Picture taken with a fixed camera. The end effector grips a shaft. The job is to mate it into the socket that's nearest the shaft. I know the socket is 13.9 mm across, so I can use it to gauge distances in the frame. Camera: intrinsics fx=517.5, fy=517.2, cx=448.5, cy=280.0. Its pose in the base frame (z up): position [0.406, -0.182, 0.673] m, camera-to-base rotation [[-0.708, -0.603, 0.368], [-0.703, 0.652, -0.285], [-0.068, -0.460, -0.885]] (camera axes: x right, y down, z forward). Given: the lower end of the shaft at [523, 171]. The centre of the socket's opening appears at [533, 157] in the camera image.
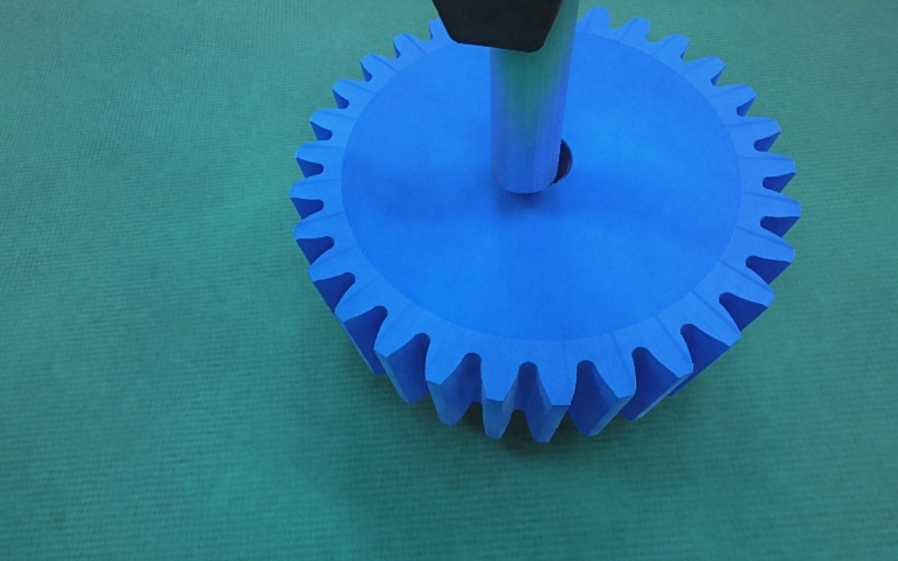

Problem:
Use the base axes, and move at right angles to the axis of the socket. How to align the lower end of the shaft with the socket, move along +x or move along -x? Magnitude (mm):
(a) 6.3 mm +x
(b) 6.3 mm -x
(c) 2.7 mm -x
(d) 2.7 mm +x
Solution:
d

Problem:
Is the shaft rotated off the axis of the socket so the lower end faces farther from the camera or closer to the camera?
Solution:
Closer

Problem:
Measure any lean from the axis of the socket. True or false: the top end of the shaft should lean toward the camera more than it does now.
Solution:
True

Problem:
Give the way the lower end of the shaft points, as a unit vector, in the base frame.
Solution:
[-0.10, 0.09, -0.99]

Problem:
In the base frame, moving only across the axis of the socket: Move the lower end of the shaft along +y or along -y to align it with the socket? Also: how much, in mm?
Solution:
-y, 6.6 mm

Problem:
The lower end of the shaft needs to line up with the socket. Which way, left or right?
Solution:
Right

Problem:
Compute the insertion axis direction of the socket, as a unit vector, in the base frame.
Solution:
[0.00, 0.00, -1.00]

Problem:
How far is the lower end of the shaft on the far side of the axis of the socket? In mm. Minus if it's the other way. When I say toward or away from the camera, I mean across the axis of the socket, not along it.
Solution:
-7.0

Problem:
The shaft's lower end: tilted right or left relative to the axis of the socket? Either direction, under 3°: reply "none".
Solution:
none

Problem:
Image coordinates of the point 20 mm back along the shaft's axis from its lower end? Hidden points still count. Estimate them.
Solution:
[529, 73]

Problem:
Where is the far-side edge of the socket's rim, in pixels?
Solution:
[536, 130]

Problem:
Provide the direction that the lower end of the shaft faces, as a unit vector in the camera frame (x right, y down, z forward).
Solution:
[0.07, 0.58, 0.81]

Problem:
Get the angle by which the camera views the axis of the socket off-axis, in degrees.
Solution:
41°

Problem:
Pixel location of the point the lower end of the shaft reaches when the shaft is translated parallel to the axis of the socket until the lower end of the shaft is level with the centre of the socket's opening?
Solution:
[522, 185]
